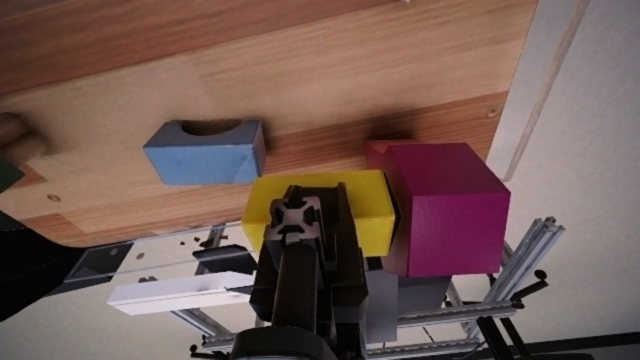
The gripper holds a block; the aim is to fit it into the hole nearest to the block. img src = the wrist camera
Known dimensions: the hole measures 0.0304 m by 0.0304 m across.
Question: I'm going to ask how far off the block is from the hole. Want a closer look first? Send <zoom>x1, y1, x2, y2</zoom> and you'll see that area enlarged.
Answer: <zoom>230, 100, 490, 360</zoom>
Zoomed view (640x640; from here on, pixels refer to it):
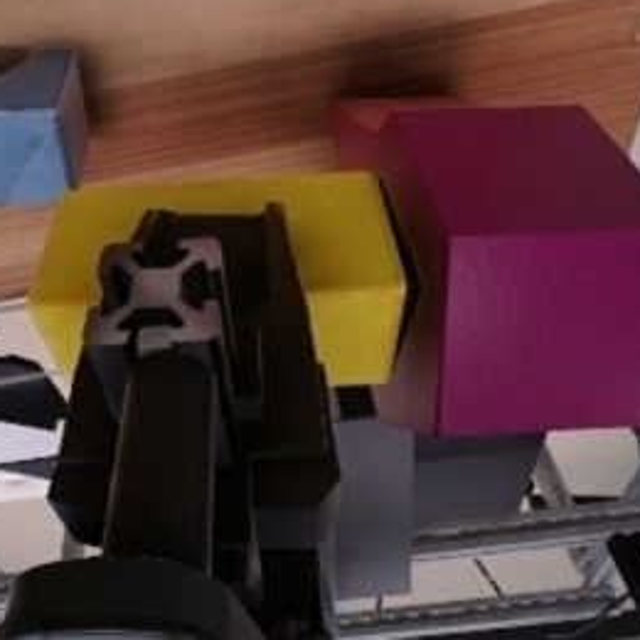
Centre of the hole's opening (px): (383, 276)
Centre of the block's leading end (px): (384, 275)
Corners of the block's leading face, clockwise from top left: (376, 166), (410, 288), (392, 386), (365, 267)
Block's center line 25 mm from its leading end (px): (248, 282)
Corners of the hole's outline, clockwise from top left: (378, 172), (422, 287), (388, 382), (356, 268)
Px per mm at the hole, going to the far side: 1.5
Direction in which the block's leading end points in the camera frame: [1.00, -0.06, -0.08]
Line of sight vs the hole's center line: 73 degrees
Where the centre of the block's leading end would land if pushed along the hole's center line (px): (403, 274)
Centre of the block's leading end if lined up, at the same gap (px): (366, 277)
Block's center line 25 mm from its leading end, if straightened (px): (248, 280)
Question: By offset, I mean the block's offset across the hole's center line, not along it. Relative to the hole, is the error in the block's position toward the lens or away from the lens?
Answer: Toward the lens
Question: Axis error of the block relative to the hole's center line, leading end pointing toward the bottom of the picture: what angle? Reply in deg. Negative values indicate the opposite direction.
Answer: -1
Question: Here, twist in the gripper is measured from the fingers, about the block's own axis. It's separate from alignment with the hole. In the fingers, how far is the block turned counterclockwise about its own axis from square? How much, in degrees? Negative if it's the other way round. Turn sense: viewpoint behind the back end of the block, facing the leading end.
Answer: -2
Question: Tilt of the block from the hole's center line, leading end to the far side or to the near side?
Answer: Near side
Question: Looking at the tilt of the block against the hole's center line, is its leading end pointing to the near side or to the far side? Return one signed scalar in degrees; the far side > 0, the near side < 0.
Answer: -6
